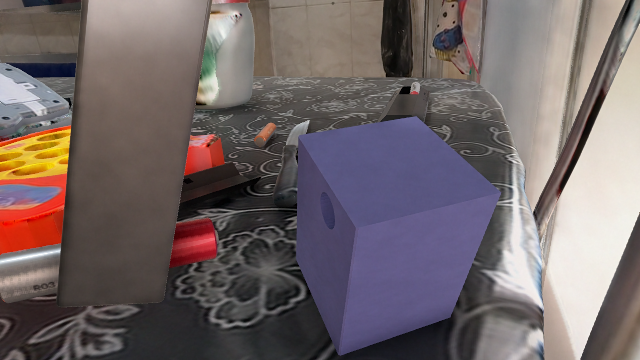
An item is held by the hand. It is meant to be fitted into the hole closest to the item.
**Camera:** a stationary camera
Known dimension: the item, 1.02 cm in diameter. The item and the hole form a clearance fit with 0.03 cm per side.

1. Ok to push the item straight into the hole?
No. Swing the item's back end 6° to the far side, pivoting on its leading end. Shift the item 4.8 mm to the far side. Then push it straight in.
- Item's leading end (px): [217, 236]
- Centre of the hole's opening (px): [327, 210]
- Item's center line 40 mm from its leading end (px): [26, 274]
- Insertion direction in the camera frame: [0.93, -0.19, 0.31]
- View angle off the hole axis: 72°
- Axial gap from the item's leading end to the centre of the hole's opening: 31.3 mm
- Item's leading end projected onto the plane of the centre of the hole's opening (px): [332, 210]
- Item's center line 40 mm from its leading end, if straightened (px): [33, 278]
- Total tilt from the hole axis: 6°
